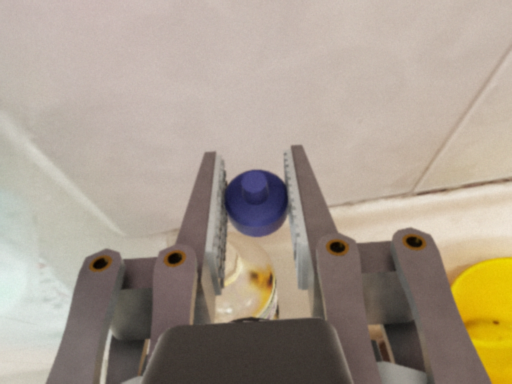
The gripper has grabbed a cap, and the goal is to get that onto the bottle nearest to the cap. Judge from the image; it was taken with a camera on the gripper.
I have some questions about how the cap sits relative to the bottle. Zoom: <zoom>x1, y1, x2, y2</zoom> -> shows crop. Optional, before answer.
<zoom>150, 100, 350, 300</zoom>
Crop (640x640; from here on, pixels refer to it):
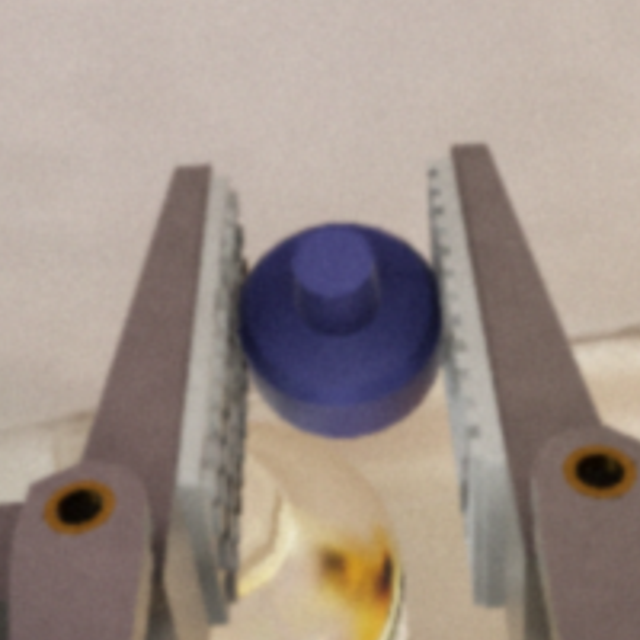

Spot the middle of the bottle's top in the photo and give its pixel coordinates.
[210, 507]

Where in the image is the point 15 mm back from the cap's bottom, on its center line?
[336, 290]

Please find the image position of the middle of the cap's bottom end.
[344, 346]

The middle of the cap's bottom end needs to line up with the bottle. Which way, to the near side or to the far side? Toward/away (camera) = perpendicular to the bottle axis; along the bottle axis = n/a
near side

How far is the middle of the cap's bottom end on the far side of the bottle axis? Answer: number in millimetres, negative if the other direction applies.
4.7

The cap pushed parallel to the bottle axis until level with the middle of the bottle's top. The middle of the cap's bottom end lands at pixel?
[356, 422]

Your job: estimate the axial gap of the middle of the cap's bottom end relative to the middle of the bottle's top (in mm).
27.6 mm

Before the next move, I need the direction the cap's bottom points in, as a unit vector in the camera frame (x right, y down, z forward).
[0.06, 0.47, 0.88]

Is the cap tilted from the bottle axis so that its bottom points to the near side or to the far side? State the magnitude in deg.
near side, 2 degrees

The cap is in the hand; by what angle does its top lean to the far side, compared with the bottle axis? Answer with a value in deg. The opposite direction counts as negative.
2
